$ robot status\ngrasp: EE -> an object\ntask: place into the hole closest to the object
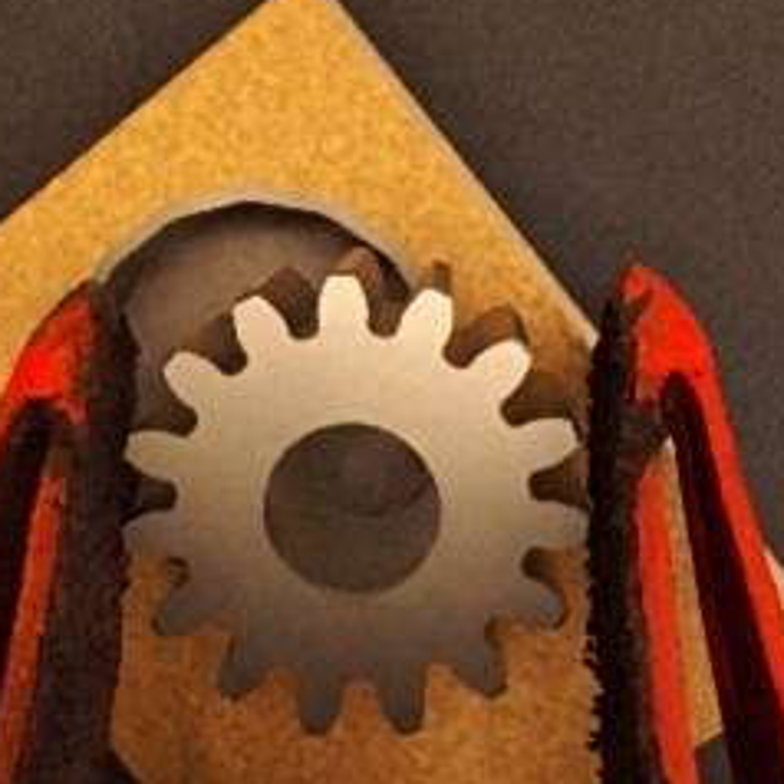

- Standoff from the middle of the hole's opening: 10.9 mm

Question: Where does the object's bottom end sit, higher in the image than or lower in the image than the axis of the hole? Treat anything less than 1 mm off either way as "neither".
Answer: Lower

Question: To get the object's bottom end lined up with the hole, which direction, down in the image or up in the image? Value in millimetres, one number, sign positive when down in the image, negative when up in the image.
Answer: -3.7
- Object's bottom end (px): [370, 446]
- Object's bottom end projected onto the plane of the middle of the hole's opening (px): [382, 424]

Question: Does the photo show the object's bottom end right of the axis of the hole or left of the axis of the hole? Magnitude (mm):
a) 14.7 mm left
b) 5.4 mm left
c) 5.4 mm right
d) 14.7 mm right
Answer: d

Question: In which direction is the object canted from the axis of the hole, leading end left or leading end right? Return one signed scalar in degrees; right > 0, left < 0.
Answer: -3.8
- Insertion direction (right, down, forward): [0.12, -0.10, 0.99]
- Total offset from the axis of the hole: 15.1 mm
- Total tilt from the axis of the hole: 3.8°
